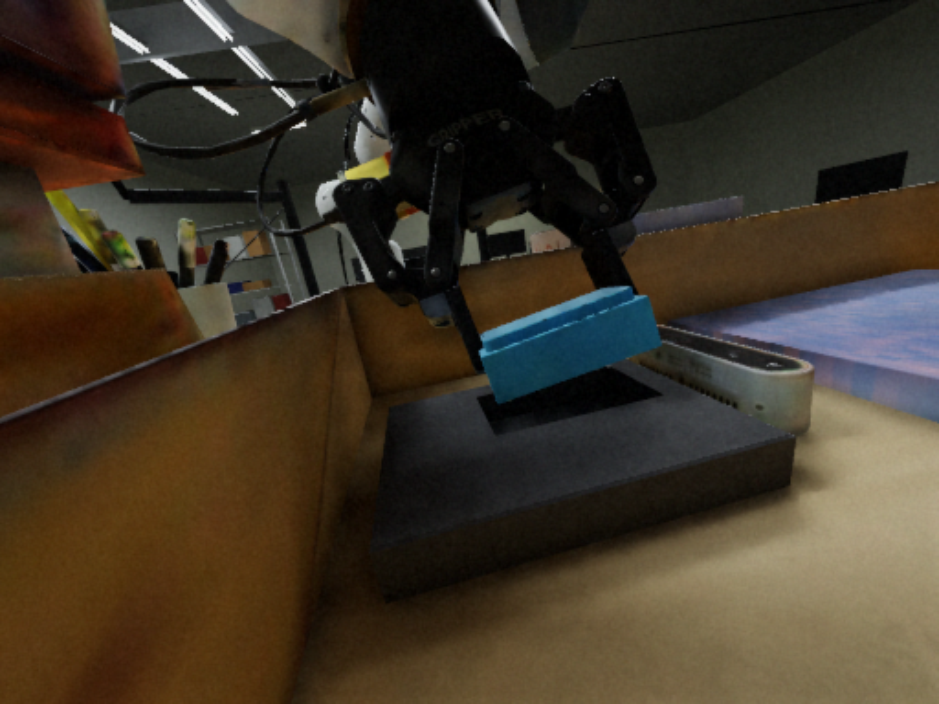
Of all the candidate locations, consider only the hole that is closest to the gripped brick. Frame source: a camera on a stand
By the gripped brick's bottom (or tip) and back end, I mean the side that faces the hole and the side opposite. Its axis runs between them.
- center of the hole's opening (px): (561, 396)
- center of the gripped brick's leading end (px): (566, 366)
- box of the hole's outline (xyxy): [476, 366, 664, 436]
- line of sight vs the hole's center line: 64°
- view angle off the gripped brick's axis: 73°
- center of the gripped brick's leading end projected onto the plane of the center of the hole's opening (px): (569, 395)
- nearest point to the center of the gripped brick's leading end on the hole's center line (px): (559, 367)
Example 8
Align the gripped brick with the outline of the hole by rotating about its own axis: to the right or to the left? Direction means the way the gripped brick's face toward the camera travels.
right
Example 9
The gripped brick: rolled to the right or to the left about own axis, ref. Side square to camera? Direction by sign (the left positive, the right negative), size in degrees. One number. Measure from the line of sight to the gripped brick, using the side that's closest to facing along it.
-12
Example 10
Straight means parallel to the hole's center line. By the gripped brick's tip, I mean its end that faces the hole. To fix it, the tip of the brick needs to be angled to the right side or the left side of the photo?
It needs to be angled to the left side.
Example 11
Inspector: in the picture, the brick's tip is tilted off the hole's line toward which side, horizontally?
Right
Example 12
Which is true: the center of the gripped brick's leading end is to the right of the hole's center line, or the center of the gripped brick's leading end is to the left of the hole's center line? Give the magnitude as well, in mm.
3.1 mm right
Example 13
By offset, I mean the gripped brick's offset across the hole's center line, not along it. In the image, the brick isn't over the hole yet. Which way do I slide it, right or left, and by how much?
Left, 3.1 mm
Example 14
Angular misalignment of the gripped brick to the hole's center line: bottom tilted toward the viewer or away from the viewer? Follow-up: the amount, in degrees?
4° toward
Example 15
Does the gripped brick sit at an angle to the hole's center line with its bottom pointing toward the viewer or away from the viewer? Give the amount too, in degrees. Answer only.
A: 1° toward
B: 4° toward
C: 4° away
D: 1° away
B
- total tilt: 13°
